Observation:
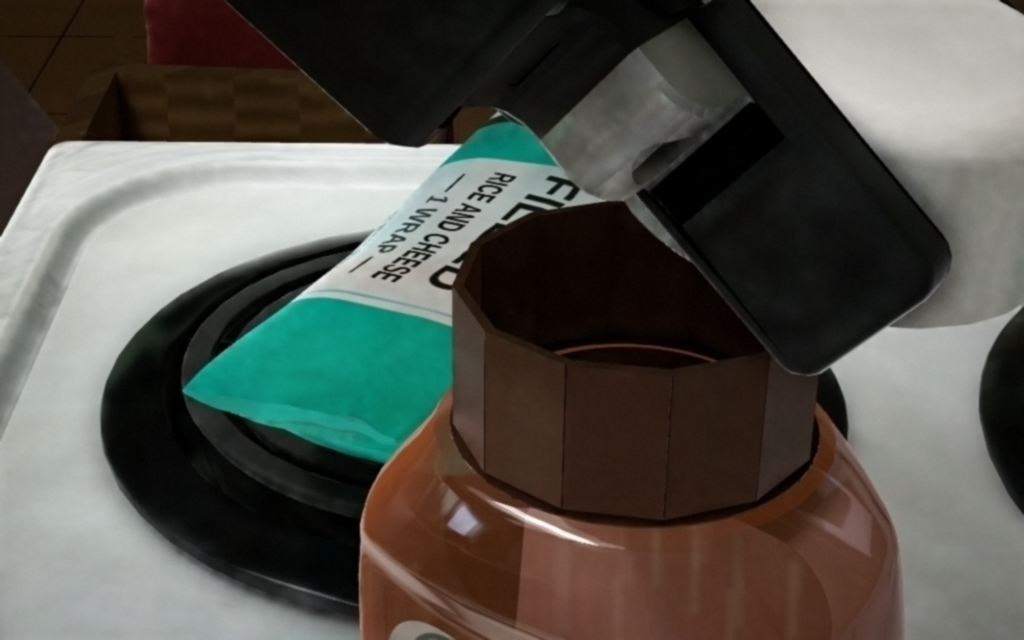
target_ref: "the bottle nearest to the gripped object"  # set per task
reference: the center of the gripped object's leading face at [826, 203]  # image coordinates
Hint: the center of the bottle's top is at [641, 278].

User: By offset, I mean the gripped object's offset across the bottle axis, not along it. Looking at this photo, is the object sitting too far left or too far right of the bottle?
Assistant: It's sitting too far right.
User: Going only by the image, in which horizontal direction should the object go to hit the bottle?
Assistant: Leftward
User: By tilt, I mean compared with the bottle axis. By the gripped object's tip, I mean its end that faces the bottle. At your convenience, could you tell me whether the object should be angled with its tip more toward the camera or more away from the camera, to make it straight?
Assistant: Toward
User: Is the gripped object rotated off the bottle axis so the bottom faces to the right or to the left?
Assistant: left
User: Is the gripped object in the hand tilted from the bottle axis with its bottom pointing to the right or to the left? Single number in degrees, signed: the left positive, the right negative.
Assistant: 10.1
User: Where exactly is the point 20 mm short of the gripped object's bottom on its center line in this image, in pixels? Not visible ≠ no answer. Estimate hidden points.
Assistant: [872, 56]
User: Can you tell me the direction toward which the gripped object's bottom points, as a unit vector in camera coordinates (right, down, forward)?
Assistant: [-0.18, 0.82, 0.54]
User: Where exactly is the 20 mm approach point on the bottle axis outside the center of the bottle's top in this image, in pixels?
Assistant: [649, 133]
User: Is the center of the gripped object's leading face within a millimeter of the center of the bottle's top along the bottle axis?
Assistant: no
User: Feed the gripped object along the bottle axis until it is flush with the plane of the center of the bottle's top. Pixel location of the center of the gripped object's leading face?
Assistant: [817, 291]
